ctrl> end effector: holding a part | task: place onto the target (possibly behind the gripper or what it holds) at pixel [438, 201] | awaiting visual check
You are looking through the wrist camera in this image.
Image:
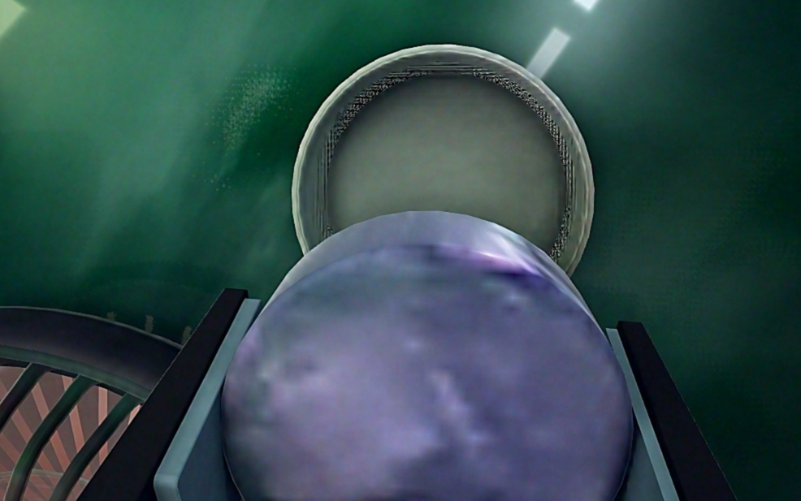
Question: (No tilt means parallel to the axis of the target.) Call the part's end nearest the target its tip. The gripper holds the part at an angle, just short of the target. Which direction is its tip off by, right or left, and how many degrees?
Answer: Left, 4 degrees
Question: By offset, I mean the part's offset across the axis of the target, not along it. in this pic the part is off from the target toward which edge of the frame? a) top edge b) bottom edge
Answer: b
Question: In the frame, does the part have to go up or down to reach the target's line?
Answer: It has to go up in the frame.
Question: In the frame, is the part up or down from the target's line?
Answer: It's down from the line in the frame.
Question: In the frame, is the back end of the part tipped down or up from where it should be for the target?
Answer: down
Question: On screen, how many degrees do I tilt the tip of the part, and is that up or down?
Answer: 10°, down
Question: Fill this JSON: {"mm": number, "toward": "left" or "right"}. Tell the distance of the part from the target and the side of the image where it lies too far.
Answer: {"mm": 1, "toward": "left"}
